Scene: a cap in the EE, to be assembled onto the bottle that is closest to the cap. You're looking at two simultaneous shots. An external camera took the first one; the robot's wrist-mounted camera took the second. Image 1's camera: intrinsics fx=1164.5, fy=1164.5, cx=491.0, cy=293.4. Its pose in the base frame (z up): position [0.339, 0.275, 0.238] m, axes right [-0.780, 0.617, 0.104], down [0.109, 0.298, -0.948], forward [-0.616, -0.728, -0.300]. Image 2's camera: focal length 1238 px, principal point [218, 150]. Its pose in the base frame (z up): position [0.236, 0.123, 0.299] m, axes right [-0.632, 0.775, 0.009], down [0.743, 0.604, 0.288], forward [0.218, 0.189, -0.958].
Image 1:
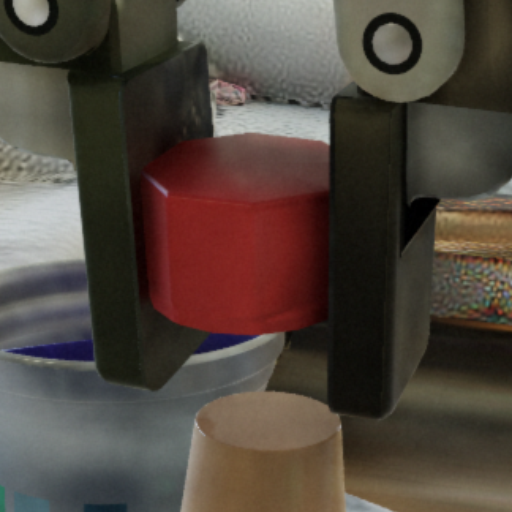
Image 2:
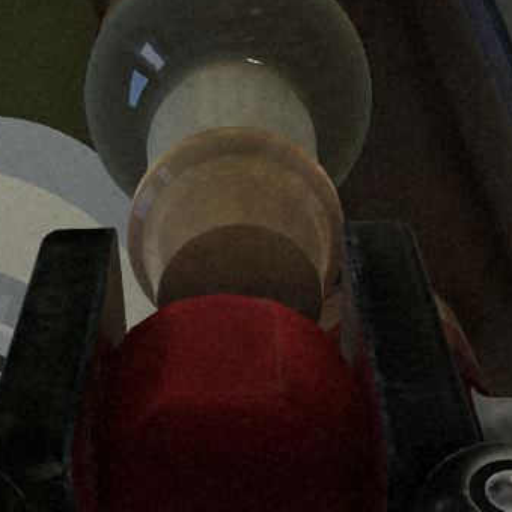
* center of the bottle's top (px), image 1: [269, 419]
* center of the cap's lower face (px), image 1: [254, 288]
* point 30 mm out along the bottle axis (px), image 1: [281, 179]
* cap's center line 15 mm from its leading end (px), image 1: [251, 165]
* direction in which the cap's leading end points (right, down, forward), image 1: [-0.06, 0.91, 0.42]
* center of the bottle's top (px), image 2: [239, 301]
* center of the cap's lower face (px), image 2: [227, 403]
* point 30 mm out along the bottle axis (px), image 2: [249, 449]
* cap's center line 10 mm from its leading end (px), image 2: [227, 473]
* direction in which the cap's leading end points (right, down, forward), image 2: [0.00, -0.41, 0.91]
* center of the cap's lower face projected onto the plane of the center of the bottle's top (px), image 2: [225, 324]
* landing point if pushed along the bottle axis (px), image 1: [248, 424]
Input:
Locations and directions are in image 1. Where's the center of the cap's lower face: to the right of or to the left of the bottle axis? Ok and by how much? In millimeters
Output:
left, 2.4 mm
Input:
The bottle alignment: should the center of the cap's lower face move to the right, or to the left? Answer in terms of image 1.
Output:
right
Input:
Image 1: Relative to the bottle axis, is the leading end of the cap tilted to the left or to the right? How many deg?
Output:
right, 4 deg
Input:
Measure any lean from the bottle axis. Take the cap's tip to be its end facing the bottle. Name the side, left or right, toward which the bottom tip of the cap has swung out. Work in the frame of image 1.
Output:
right
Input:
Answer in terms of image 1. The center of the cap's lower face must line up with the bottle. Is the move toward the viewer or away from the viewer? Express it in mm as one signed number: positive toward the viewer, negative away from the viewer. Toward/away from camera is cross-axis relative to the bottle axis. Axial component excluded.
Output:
-1.8
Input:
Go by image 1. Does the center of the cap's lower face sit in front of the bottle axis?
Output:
yes
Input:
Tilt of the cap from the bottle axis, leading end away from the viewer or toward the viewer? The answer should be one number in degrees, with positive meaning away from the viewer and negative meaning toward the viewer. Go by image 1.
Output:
7
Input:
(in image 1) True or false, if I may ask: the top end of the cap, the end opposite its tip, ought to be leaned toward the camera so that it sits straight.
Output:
False
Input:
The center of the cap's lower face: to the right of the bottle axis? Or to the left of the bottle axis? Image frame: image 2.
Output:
left
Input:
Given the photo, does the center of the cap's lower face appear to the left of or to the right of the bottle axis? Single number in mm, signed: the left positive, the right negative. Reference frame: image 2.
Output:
1.7
